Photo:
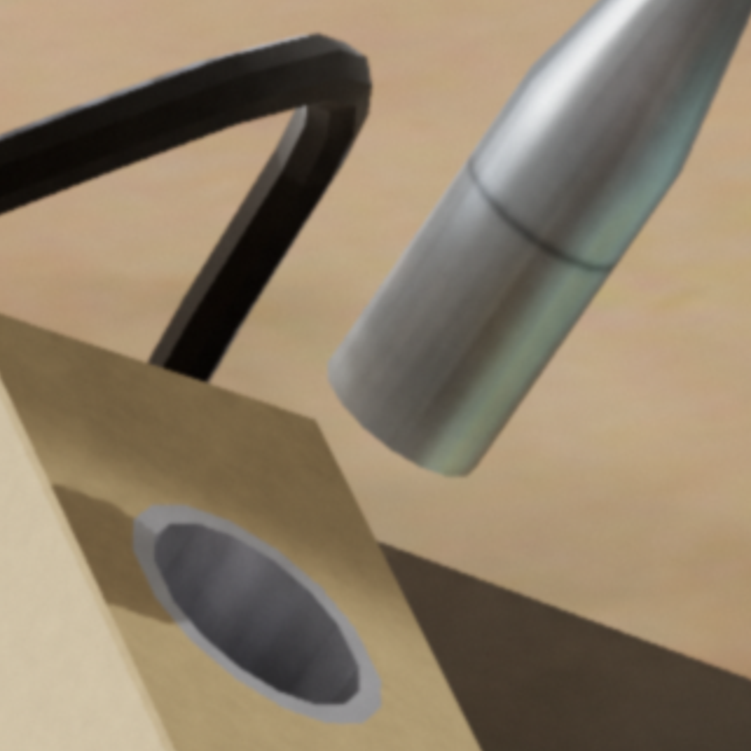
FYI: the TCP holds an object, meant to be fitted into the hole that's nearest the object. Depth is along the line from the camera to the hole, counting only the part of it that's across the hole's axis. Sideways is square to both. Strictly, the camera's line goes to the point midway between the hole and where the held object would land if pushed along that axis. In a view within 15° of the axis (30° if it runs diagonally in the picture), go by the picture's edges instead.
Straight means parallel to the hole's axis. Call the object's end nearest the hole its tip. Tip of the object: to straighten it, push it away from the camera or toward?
Away
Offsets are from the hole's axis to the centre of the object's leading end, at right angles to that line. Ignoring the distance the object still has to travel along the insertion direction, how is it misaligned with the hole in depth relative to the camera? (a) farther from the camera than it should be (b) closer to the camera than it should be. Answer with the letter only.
a
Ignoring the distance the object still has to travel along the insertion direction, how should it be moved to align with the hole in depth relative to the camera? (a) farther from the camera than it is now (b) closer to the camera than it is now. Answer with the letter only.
b
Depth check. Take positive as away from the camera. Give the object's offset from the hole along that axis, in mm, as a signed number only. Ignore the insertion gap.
+2.9
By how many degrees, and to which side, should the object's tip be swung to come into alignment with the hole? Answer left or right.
3 degrees, left
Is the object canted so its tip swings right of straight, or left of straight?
Right
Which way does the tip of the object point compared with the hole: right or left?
Right
